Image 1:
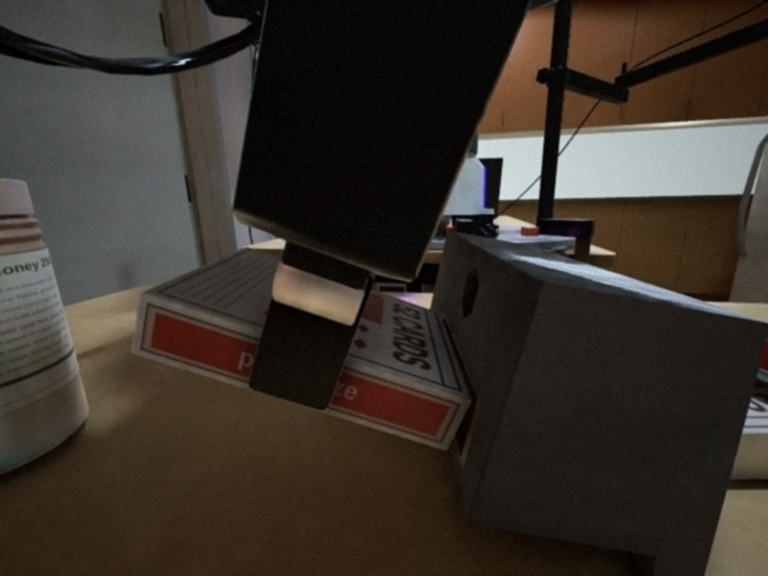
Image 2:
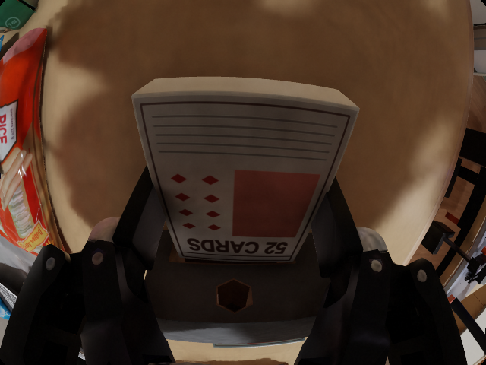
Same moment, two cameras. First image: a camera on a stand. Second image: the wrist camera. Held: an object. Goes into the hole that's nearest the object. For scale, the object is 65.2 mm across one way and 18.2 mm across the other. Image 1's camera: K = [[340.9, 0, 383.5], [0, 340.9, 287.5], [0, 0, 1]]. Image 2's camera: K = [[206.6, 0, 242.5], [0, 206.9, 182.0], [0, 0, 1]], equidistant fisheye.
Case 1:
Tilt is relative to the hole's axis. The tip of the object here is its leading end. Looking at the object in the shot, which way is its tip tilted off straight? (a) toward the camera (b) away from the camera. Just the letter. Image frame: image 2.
b

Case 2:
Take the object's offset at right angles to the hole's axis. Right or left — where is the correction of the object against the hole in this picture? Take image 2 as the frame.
Left

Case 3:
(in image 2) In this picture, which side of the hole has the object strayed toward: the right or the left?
It has strayed toward the right.

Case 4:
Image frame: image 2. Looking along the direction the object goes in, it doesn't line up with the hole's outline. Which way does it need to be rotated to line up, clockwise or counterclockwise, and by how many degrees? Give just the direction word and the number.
counterclockwise 3

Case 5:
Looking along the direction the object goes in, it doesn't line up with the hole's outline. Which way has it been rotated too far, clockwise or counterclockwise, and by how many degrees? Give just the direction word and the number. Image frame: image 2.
clockwise 3
